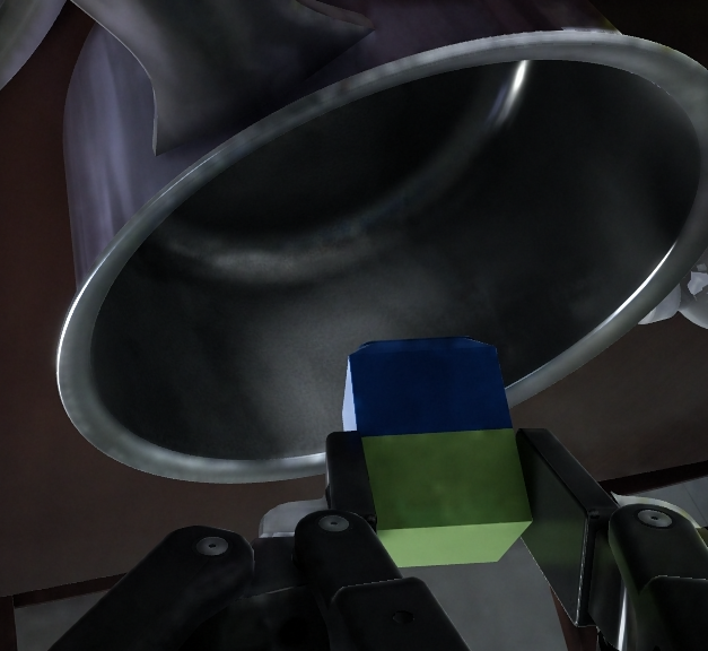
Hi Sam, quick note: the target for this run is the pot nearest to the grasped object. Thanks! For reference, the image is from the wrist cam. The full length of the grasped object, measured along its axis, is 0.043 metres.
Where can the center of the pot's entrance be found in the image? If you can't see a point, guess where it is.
[401, 320]
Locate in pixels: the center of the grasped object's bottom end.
[410, 364]
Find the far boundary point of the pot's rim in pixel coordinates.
[444, 421]
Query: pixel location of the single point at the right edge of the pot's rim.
[706, 188]
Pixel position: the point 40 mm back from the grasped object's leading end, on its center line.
[436, 533]
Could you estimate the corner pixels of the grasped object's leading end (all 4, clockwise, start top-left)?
[356, 339], [479, 332], [458, 386], [349, 392]
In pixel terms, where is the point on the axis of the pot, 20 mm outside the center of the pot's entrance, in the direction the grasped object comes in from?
[434, 395]
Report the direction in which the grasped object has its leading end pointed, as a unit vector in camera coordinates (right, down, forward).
[-0.05, -0.86, 0.50]
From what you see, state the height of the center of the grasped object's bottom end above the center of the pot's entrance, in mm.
6 mm
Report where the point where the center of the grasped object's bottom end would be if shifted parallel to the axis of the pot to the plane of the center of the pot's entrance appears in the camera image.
[401, 344]
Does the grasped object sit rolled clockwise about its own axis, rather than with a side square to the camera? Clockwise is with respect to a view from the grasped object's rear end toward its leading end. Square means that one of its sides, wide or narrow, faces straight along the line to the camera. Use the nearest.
Yes
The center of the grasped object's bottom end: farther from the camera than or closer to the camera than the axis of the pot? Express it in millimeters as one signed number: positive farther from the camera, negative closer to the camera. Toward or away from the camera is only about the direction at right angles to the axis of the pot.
11
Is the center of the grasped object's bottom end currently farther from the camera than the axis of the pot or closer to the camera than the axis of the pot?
Farther
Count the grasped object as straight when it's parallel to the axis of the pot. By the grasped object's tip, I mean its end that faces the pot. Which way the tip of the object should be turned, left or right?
It should be turned to the left.
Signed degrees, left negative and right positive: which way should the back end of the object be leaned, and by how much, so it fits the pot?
+13.3°
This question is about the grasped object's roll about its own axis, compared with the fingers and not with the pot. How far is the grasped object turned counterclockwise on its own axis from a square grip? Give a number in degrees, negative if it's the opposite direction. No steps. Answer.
1.0
